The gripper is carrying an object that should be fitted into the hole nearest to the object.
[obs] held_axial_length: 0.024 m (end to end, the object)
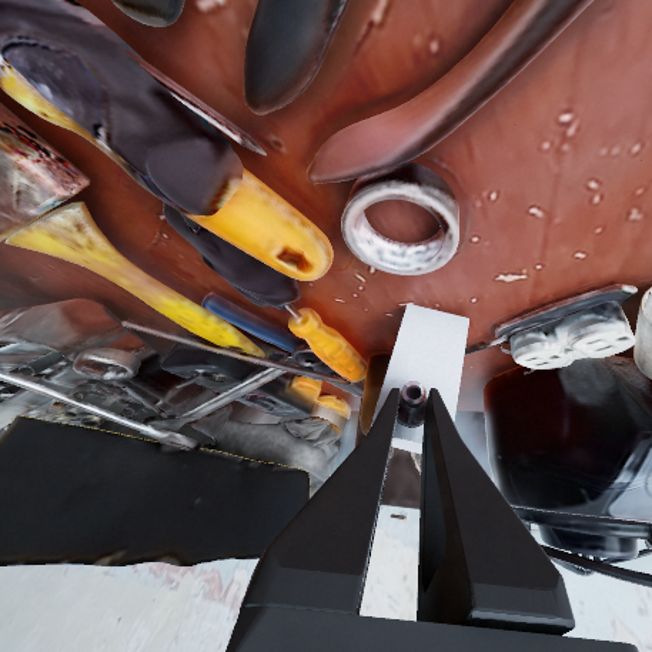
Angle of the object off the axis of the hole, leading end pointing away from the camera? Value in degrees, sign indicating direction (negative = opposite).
-2
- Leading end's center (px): (410, 410)
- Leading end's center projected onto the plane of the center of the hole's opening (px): (410, 412)
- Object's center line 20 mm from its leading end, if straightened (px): (414, 397)

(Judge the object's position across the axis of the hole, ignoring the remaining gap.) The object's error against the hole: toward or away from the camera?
Toward
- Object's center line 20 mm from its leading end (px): (414, 396)
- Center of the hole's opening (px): (410, 408)
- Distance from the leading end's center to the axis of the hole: 0.18 cm
